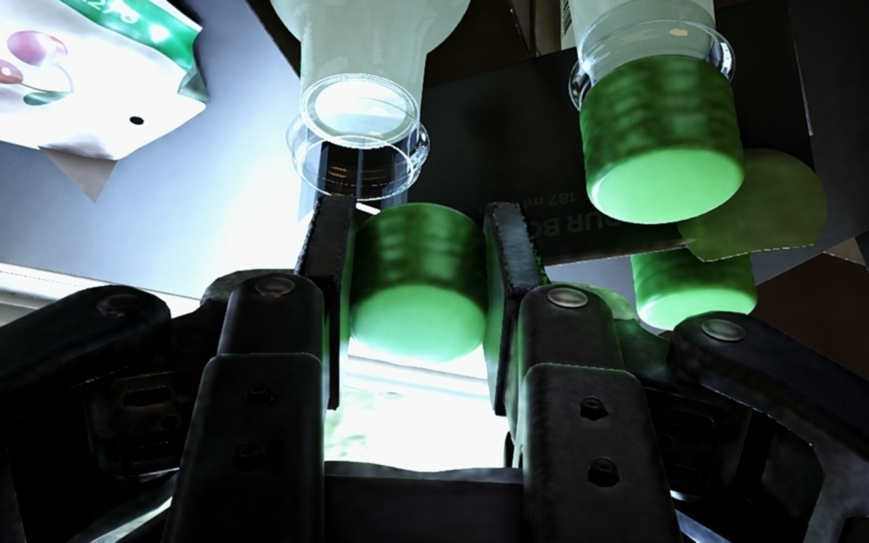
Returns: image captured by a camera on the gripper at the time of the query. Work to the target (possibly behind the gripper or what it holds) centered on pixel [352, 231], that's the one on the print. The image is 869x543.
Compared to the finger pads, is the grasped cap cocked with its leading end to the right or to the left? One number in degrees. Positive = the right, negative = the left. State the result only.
0
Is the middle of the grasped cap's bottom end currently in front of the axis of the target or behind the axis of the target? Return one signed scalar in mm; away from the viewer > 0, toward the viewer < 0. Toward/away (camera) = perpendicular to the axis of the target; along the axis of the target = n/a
-2.8
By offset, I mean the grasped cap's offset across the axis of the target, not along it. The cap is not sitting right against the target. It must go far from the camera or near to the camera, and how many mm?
Far from the camera, by 2.8 mm.
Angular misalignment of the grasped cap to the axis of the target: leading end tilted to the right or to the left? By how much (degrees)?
1° right
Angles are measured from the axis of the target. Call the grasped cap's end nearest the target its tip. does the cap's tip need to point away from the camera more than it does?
no
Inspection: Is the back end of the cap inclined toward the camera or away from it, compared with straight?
The back end is inclined 15° toward the camera.
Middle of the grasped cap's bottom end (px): [420, 250]
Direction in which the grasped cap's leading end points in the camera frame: [0.01, -0.75, 0.66]
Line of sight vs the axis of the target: 61°
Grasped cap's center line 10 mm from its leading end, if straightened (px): [419, 300]
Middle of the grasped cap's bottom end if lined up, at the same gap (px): [350, 254]
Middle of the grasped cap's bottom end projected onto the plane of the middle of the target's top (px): [420, 227]
